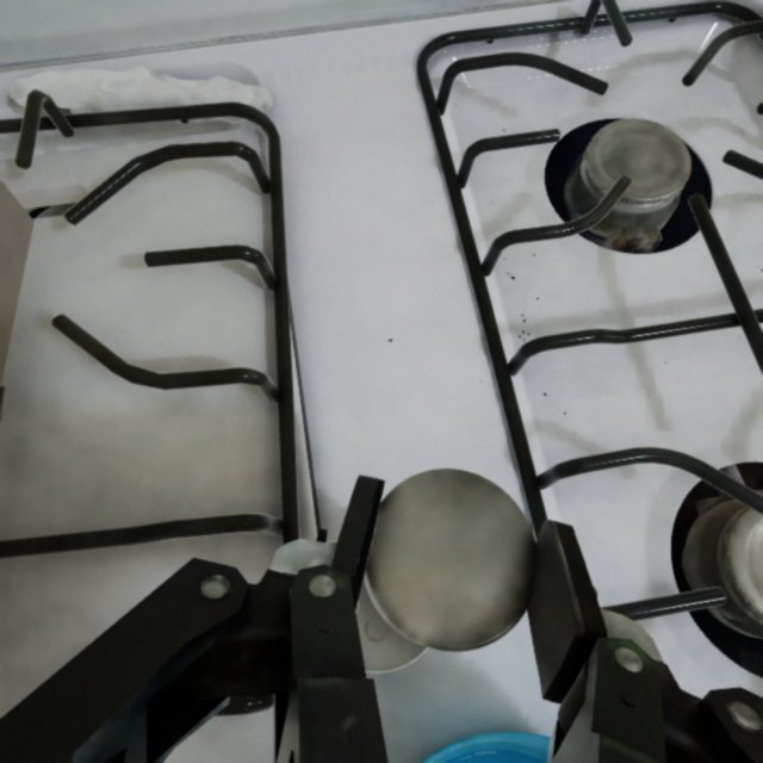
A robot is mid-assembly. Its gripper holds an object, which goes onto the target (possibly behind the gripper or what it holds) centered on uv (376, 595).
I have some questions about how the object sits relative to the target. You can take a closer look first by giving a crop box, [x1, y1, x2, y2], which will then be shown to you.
[230, 330, 630, 730]
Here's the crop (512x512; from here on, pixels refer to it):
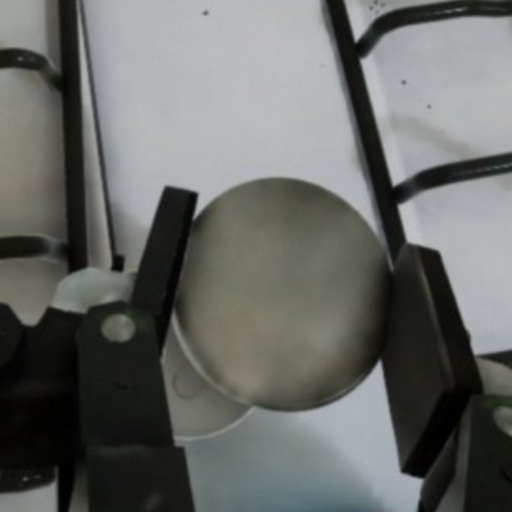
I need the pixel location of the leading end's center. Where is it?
(272, 294)
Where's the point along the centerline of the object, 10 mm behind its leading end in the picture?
(281, 288)
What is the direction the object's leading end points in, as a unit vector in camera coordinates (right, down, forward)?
[-0.09, 0.40, 0.91]
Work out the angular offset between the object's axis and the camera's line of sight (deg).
12°
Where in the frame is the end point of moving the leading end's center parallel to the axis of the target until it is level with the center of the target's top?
(270, 295)
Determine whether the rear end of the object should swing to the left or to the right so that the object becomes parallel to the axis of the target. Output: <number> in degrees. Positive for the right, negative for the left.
-5
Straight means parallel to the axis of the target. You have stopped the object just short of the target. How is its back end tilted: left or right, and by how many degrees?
Right, 5°
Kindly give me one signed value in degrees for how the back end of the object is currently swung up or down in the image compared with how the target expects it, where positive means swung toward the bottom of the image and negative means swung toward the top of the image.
-3°
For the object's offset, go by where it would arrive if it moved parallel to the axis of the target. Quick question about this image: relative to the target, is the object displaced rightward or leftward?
It's displaced rightward.
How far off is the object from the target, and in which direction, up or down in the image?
9 mm up
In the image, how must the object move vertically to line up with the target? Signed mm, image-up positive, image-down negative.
-9 mm
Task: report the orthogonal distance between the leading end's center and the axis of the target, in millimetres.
21 mm
